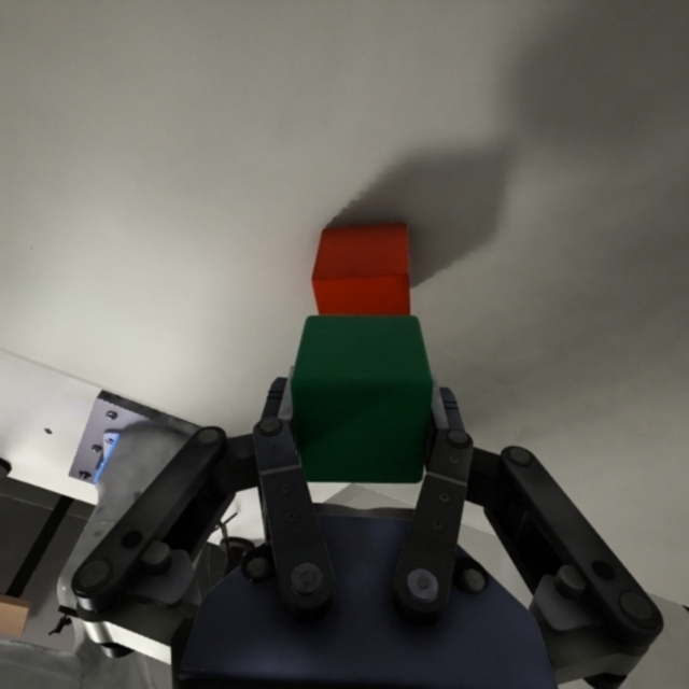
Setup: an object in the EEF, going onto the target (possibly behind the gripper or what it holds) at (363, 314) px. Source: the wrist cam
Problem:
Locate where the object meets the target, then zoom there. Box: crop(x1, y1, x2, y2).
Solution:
crop(140, 140, 510, 510)
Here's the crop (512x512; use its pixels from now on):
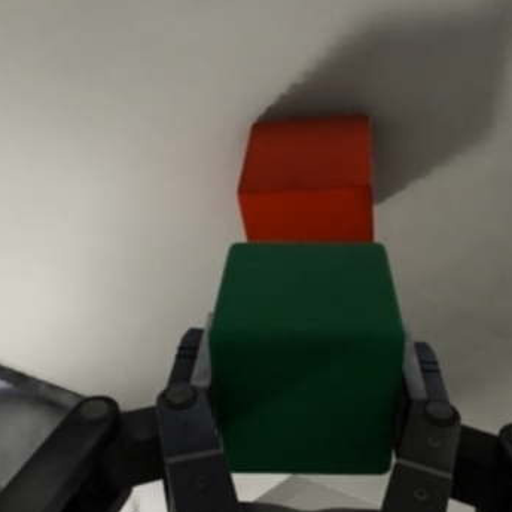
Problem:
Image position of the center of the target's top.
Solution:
(309, 241)
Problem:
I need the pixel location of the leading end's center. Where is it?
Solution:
(306, 307)
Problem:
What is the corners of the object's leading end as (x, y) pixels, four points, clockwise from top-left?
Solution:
(229, 239), (385, 240), (375, 367), (237, 365)
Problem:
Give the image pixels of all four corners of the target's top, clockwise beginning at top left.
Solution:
(235, 192), (372, 185), (375, 284), (256, 288)
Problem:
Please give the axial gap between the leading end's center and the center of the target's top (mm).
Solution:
38.2
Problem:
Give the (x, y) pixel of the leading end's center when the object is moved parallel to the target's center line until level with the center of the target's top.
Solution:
(312, 234)
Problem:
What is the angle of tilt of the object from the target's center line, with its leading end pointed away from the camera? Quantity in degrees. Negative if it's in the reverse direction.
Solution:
13.6
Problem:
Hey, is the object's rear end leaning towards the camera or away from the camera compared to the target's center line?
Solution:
towards
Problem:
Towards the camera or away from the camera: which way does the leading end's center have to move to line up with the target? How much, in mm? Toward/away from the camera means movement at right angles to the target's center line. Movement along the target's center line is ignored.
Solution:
3.6 mm away
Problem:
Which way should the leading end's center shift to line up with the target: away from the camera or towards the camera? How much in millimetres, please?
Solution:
3.6 mm away
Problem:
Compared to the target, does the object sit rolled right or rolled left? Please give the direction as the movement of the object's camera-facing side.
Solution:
right
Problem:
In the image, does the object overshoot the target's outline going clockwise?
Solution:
Yes.
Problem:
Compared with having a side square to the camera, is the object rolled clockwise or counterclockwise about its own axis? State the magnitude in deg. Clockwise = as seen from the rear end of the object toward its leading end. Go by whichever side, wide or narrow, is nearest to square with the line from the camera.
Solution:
0.6° clockwise
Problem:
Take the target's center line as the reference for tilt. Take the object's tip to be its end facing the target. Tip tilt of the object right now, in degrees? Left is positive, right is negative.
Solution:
+2.5°
